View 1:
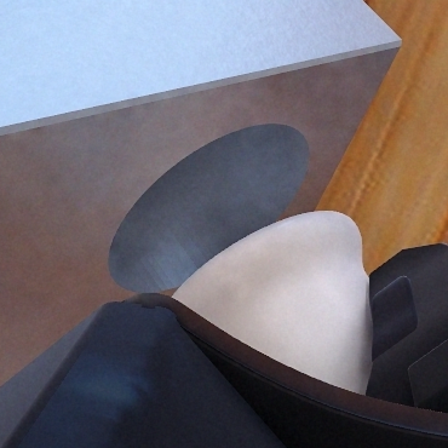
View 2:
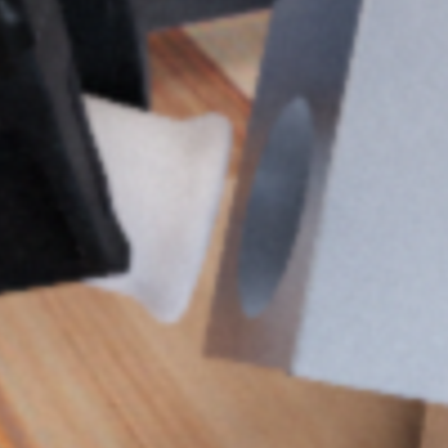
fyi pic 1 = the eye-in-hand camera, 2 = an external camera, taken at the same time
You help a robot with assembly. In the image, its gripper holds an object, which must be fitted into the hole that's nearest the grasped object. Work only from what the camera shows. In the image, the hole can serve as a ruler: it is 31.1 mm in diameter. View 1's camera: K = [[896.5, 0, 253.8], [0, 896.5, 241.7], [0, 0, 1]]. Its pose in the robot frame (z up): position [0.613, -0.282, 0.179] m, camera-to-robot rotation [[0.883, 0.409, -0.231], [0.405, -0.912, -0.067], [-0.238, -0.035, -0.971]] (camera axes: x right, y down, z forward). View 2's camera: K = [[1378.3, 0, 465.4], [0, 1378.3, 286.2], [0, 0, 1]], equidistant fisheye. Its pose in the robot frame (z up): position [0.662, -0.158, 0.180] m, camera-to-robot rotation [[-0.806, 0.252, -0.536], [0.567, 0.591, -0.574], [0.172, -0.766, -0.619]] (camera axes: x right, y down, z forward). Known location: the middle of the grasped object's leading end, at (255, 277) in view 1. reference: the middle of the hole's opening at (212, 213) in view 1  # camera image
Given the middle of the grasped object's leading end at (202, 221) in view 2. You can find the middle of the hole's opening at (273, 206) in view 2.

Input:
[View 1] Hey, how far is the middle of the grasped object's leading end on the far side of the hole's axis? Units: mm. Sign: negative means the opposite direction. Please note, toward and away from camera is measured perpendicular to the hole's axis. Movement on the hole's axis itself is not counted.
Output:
6.8
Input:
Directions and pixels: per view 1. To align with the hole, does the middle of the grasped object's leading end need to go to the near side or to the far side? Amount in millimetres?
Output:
Near side, 6.8 mm
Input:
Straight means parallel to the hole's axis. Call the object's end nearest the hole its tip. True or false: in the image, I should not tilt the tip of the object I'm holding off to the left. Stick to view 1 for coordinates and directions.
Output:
False
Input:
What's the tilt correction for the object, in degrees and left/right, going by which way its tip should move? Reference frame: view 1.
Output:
5° left
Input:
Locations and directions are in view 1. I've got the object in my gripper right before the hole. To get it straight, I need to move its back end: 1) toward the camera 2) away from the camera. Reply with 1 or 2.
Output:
1
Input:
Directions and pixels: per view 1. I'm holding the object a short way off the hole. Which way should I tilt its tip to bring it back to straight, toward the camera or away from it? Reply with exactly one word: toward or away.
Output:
away
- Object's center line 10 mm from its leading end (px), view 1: (292, 339)
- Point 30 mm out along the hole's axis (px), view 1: (350, 394)
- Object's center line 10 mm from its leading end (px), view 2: (134, 203)
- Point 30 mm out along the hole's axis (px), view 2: (62, 159)
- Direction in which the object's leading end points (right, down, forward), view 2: [0.92, 0.25, 0.31]
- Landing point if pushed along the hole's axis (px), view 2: (257, 233)
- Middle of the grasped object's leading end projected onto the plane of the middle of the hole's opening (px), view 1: (222, 234)
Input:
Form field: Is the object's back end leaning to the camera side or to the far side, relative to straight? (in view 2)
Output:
The back end leans 5° to the far side.
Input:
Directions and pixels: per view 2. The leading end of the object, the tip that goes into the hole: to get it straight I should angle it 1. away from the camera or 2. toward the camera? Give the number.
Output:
1
